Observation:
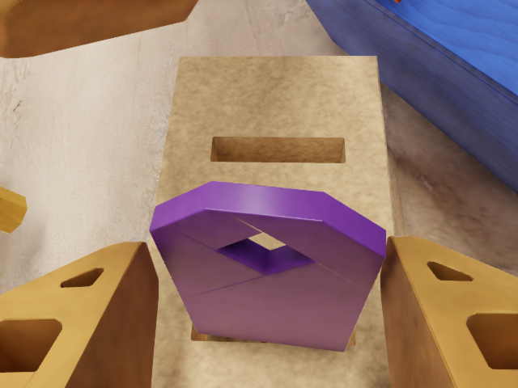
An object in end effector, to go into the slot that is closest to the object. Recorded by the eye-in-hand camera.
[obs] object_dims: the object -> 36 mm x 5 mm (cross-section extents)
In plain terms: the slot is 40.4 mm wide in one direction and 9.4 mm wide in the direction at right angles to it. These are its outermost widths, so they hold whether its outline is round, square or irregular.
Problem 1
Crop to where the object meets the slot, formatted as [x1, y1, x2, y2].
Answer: [140, 108, 420, 388]
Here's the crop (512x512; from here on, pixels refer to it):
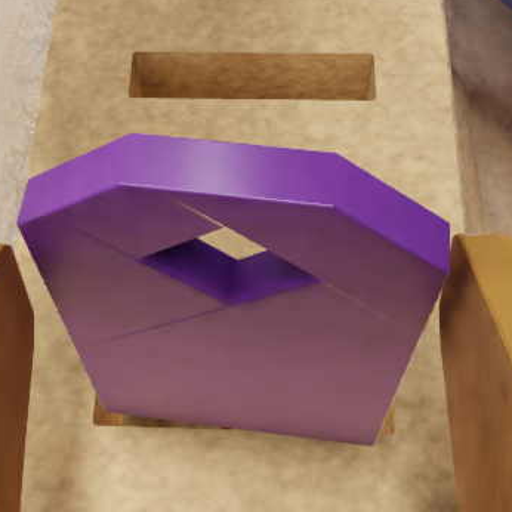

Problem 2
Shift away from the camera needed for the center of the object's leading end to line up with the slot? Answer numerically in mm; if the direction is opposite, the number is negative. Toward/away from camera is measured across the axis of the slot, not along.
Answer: 2.5

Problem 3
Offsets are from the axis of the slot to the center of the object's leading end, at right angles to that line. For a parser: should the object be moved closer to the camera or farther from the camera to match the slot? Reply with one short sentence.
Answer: It should be moved farther from the camera.

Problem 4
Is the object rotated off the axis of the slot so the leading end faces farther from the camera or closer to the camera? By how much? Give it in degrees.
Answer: 1.1° closer

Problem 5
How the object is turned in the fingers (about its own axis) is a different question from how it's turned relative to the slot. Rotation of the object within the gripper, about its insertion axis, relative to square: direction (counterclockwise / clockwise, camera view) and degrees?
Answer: clockwise, 6.9°

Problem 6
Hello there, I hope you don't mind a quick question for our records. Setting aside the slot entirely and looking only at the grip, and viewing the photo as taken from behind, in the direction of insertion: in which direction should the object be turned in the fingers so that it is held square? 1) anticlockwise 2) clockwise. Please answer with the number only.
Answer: 1

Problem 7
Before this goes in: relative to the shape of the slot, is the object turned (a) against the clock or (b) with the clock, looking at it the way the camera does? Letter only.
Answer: b

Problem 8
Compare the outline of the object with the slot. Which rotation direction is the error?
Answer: Clockwise

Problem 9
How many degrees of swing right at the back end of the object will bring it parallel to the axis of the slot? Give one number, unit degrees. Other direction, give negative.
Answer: -0.6

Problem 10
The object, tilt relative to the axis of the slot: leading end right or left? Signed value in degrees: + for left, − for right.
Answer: 0.6
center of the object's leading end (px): (239, 410)
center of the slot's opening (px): (243, 395)
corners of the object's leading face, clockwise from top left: (110, 376), (375, 409), (374, 447), (103, 412)
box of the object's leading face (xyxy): [103, 376, 375, 447]
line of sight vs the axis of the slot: 16.1°
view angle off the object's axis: 16.2°
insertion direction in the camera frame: [0.04, 0.51, 0.86]
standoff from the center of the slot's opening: 1.4 mm
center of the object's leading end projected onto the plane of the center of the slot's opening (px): (239, 413)
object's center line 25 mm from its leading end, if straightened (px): (234, 349)
